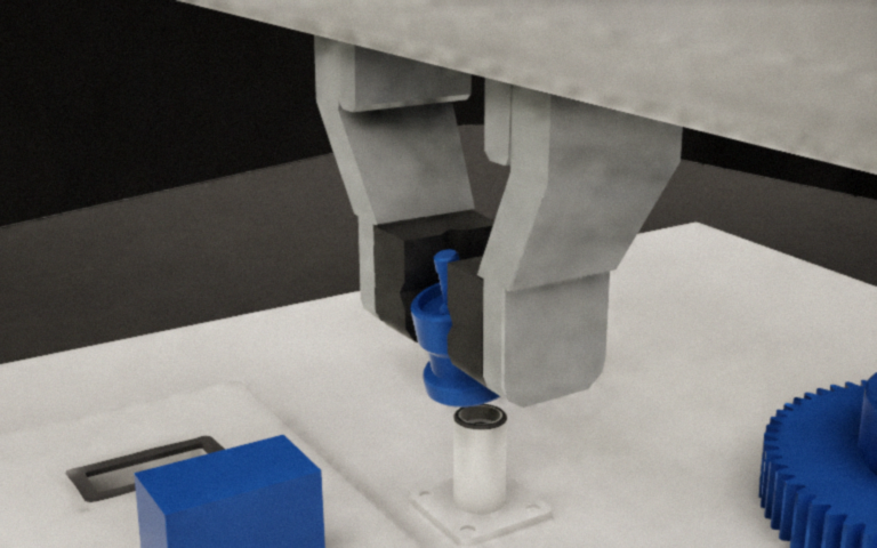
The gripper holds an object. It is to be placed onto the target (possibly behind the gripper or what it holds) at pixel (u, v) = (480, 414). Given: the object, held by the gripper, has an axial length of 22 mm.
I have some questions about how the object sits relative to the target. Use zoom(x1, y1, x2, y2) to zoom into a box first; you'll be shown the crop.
zoom(370, 250, 630, 510)
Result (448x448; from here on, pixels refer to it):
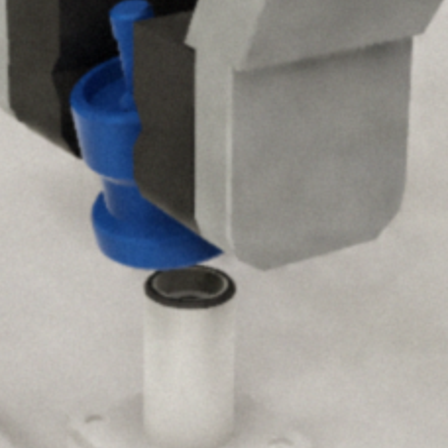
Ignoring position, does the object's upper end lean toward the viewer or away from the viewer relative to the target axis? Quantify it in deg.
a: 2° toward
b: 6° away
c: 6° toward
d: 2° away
c
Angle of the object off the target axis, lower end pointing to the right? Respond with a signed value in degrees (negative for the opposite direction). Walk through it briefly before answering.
Lower end at [176, 228]
20 mm back along its center line: [134, 30]
If it were straight, that would be at [178, 17]
The difference has a component of 42.9 px to the left
At about 11.62 px/mm, that's 42.9 / 11.62 = 3.7 mm
Its upper end leans asin(3.7 / 20) = 11° that way, so its lower end points to the right
Final answer: 11
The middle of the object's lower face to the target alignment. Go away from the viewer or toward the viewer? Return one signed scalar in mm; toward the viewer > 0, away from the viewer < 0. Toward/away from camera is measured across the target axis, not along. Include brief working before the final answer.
Lower end at [176, 228], target at [190, 282]
Gap along the axis ≈ 5.9 mm
Pushed straight on, it lands at [176, 288]
Its miss has a component of 5.4 px toward the viewer
Scale that way ≈ 4.88 px/mm
Offset = 5.4 / 4.88 = 1.1 mm
Final answer: -1.1
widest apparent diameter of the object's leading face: 162 px
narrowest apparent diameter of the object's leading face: 82 px
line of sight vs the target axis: 64°
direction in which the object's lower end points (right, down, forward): [0.19, 0.89, 0.42]
